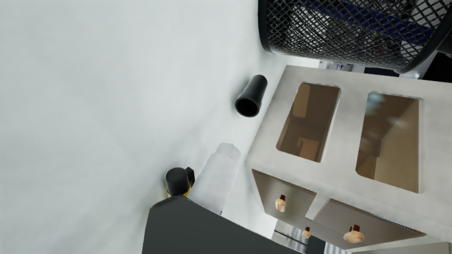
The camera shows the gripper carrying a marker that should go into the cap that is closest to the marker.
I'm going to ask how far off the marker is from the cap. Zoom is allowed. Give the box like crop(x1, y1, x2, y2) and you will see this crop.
crop(140, 54, 340, 254)
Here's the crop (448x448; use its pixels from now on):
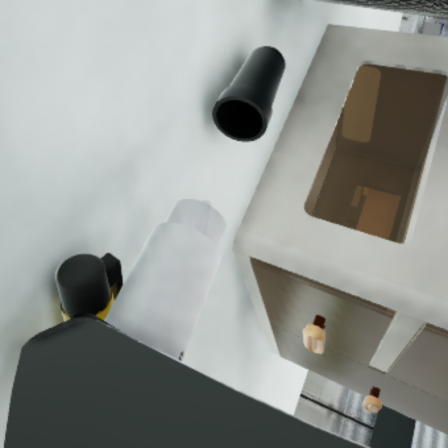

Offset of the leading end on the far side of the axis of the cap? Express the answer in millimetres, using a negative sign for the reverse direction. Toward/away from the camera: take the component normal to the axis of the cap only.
-4.4

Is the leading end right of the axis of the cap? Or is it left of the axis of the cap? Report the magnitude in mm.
right, 1.6 mm

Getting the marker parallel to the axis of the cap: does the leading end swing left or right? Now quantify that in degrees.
right, 1 degree

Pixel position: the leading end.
[207, 201]

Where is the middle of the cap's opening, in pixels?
[239, 120]

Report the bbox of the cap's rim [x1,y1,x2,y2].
[216, 100, 262, 138]

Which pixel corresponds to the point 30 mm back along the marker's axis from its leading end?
[152, 322]

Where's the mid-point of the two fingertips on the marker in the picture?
[124, 346]

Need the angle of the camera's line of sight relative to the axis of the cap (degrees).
42 degrees

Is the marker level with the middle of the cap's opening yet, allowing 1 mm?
no

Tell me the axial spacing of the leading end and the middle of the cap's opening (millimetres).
34.2 mm

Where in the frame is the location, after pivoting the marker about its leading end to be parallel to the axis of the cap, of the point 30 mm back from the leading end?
[150, 321]
